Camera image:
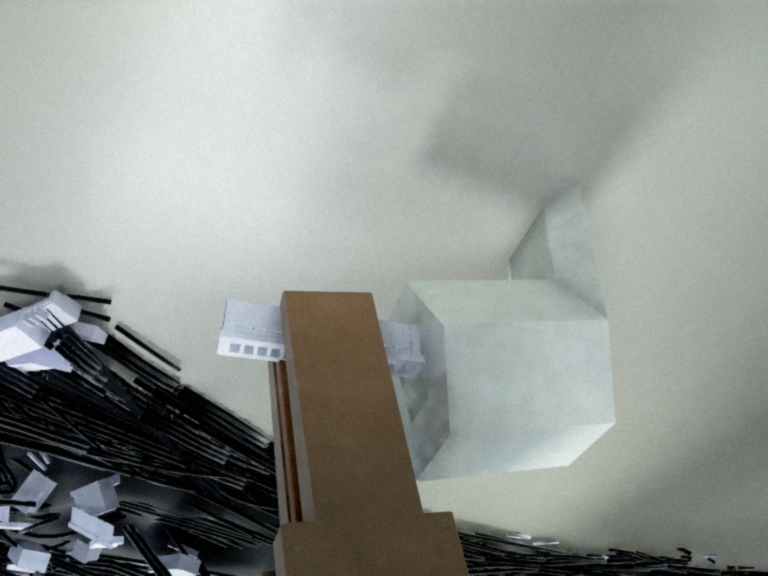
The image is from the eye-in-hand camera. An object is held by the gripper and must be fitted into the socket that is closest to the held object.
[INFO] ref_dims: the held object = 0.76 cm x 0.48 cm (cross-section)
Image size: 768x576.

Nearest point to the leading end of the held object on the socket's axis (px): (408, 380)
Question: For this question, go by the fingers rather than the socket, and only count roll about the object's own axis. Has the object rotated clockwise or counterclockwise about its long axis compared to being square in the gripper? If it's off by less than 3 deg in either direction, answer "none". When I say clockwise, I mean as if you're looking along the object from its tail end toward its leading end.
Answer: none
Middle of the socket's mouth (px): (411, 380)
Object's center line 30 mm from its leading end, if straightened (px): (228, 359)
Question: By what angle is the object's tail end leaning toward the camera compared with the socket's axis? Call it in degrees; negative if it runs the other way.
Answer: -7
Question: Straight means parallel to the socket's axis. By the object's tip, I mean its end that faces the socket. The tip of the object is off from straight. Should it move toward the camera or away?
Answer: away
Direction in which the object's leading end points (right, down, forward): [0.97, 0.14, 0.21]
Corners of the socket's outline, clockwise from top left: (410, 336), (428, 398), (411, 424), (395, 363)
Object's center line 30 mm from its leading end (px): (228, 325)
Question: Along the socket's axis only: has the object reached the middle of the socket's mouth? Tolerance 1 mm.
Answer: Yes
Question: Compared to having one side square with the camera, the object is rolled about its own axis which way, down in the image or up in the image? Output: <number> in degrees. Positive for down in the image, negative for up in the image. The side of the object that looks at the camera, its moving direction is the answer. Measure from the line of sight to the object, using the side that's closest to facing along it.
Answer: -36
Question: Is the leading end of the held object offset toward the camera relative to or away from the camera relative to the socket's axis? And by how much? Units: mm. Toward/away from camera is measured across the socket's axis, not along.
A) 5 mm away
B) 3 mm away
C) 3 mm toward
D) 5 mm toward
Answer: D
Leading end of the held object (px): (419, 351)
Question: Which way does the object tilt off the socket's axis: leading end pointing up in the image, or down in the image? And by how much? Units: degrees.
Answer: Down, 10 deg
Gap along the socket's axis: 0 mm
